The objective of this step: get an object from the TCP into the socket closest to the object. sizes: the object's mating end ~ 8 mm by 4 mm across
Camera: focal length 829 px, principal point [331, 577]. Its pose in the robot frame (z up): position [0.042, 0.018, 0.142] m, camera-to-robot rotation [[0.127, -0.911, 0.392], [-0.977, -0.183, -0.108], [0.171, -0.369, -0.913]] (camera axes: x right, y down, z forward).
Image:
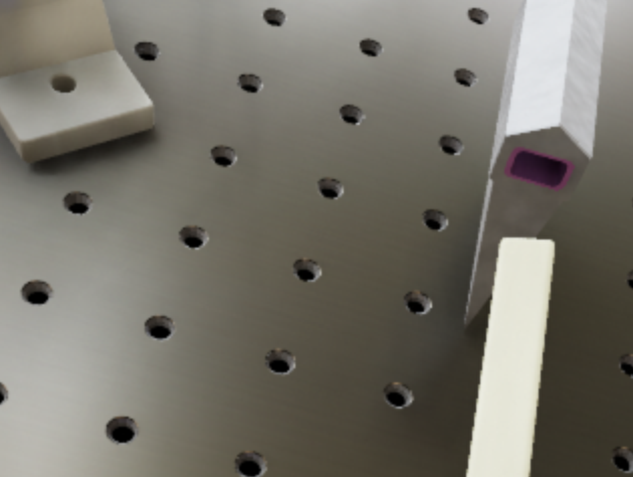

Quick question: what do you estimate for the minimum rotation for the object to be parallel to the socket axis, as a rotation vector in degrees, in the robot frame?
[0, 3, -1]
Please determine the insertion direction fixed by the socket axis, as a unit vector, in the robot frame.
[1.00, -0.07, 0.00]
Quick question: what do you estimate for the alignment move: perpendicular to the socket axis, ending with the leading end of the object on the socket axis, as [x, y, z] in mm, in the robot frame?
[-0.2, -2.6, -8.1]
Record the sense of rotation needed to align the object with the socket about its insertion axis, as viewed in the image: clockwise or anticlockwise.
clockwise
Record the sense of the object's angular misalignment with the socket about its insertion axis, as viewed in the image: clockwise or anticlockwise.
anticlockwise
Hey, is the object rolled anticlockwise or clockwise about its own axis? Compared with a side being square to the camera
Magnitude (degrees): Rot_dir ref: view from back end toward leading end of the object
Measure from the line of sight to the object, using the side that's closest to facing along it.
0°
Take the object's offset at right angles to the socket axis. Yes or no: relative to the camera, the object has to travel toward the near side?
No
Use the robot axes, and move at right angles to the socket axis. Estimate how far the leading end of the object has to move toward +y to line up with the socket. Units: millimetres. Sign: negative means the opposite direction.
-2.6
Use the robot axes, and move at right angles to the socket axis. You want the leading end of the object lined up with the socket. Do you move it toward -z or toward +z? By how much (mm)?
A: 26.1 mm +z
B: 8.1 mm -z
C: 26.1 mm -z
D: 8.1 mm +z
B
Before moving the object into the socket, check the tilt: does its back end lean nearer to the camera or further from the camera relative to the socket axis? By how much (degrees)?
3° further
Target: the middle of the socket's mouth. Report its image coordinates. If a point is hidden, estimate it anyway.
[538, 169]
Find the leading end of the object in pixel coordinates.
[527, 245]
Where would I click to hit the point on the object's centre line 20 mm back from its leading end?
[513, 355]
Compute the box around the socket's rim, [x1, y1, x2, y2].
[508, 149, 569, 188]
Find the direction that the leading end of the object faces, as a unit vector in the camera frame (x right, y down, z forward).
[0.18, -0.92, 0.36]
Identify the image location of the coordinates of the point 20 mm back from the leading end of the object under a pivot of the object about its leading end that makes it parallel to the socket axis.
[513, 350]
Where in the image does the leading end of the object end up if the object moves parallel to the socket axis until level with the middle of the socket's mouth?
[543, 123]
